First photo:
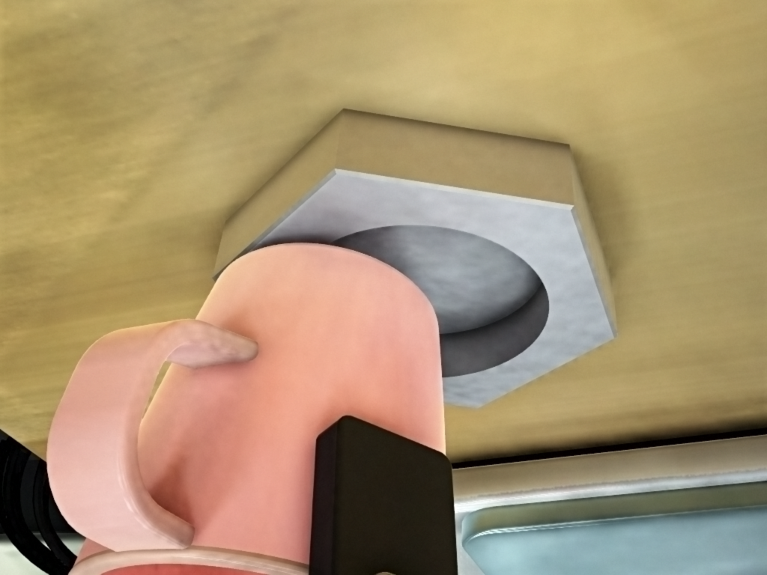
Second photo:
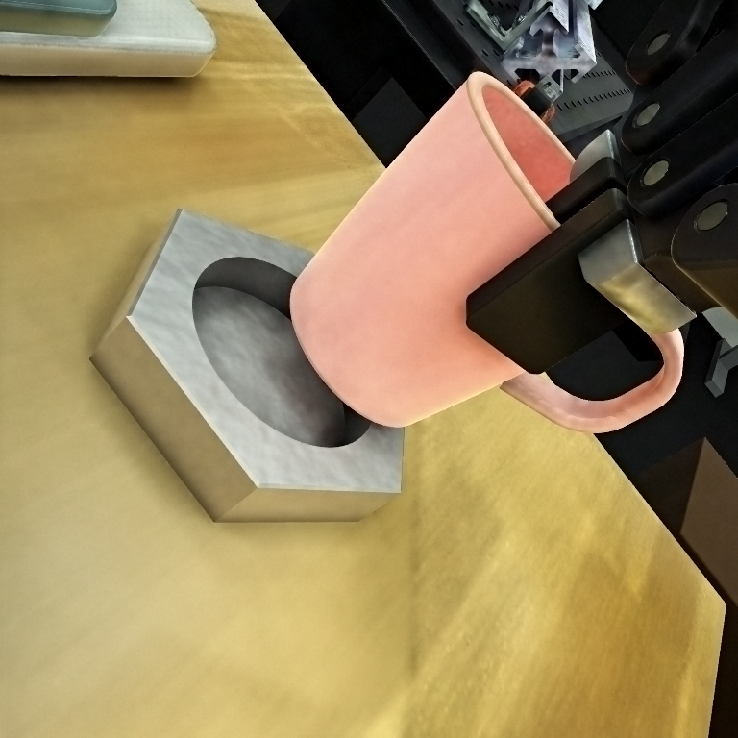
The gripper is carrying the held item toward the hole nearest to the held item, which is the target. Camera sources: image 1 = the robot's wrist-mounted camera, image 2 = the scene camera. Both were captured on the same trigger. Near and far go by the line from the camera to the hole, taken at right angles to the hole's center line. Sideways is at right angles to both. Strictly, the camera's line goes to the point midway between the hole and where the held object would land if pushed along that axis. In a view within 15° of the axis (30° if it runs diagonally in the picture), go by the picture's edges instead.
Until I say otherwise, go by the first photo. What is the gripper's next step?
Tilt the held item's tail end 4° right, pivoting on its leading end. Move the held item 19.2 mm right. Then push it straight in.
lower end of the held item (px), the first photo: (326, 312)
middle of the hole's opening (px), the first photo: (418, 310)
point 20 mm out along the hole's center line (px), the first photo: (413, 391)
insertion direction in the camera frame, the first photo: [0.07, -0.80, 0.60]
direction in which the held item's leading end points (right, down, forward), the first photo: [0.14, -0.78, 0.61]
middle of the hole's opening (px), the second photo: (290, 347)
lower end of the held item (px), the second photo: (355, 350)
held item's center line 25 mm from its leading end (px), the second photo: (427, 294)
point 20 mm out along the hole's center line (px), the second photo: (343, 299)
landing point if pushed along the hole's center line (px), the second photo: (346, 358)
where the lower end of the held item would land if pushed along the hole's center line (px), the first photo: (328, 298)
